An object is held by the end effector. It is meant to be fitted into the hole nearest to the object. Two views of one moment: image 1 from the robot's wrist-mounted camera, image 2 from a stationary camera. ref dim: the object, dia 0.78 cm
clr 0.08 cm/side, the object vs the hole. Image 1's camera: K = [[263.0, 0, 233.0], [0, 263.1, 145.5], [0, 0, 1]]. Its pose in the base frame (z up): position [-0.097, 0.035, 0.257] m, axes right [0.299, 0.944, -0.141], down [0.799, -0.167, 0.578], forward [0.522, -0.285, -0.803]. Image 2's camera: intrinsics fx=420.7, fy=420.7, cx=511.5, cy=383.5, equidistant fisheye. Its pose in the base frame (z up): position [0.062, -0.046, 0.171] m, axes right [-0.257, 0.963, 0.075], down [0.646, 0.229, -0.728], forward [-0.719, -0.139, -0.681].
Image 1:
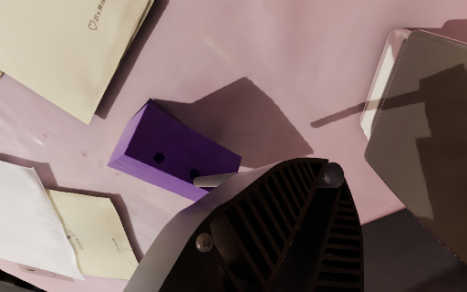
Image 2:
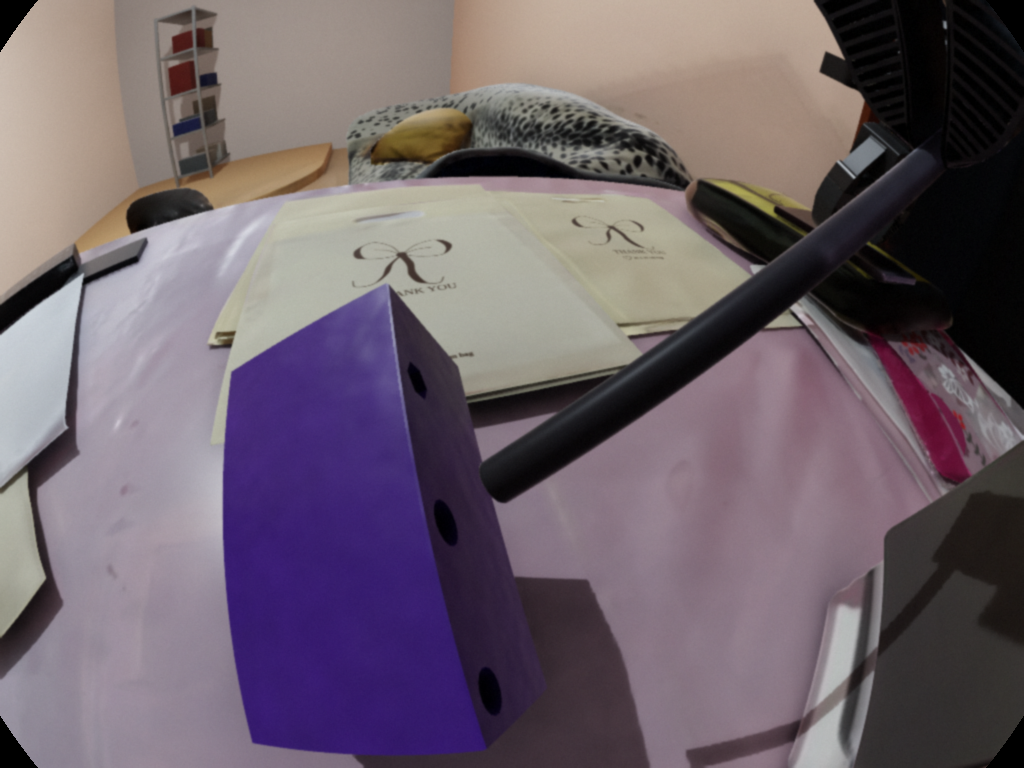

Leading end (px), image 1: (197, 181)
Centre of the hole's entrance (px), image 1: (194, 174)
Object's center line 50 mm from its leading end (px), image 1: (222, 180)
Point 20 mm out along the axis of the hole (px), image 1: (207, 171)
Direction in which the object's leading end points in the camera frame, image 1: [-0.42, 0.14, 0.90]
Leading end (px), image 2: (490, 485)
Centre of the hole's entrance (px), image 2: (446, 522)
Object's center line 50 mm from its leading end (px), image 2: (742, 313)
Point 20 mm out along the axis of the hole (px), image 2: (544, 489)
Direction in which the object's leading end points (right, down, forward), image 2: [-0.81, 0.56, 0.16]
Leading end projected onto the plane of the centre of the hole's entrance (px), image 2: (423, 508)
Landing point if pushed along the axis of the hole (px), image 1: (190, 183)
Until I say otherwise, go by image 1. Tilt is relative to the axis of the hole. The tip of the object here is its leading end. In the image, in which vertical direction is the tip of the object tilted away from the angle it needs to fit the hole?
Up
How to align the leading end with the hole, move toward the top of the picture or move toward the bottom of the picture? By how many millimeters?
Up, 6.4 mm
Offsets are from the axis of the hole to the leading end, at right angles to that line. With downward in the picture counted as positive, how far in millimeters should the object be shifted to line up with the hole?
-6.4 mm
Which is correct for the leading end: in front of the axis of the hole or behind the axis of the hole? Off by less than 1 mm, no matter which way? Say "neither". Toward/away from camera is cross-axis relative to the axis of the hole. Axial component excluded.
In front
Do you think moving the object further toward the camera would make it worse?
Yes
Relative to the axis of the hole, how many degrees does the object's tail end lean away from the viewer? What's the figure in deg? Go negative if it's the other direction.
-12
